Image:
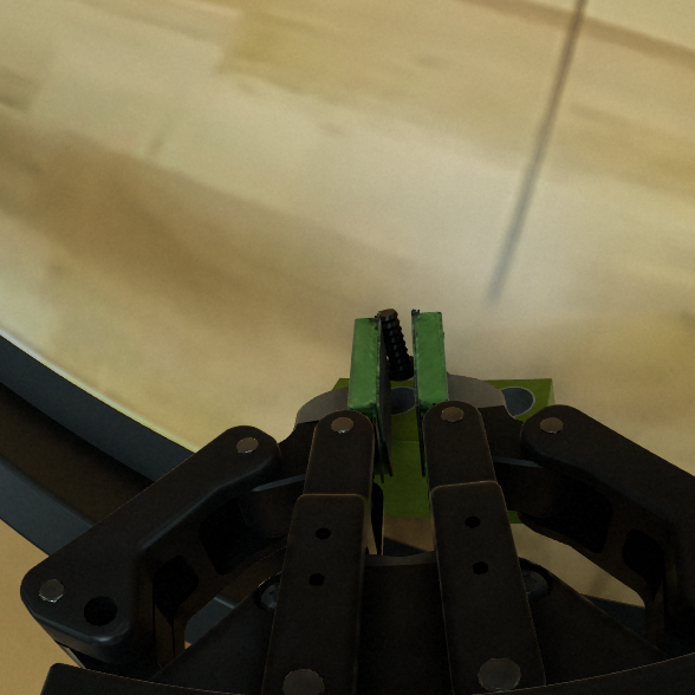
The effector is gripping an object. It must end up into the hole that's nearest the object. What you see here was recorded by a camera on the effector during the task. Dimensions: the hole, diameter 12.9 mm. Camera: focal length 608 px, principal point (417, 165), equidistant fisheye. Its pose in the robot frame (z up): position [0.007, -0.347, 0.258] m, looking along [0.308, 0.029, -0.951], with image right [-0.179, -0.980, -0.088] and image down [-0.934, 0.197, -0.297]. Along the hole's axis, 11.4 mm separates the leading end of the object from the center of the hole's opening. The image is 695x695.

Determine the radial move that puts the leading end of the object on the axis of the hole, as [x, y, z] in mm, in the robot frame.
[2.7, 4.5, -4.1]

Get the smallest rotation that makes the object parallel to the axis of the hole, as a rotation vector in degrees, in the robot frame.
[1, -6, -1]

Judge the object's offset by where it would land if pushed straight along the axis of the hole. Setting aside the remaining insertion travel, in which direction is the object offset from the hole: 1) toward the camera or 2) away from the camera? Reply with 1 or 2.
1

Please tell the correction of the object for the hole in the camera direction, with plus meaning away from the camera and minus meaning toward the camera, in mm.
+6 mm

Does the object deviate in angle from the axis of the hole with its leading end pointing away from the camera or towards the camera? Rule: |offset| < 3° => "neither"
Towards

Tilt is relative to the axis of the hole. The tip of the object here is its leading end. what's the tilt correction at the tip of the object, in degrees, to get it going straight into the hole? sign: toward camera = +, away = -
-6°

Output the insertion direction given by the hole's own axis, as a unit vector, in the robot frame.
[-0.84, 0.00, -0.54]
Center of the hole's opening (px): (396, 400)
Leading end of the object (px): (403, 376)
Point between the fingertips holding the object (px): (399, 347)
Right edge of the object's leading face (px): (420, 371)
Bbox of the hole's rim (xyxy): [375, 387, 418, 414]
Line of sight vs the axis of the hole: 54°
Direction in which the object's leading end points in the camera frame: [0.23, 0.96, 0.15]
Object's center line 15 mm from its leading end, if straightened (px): (391, 330)
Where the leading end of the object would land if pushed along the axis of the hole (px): (412, 408)
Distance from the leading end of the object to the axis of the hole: 7 mm
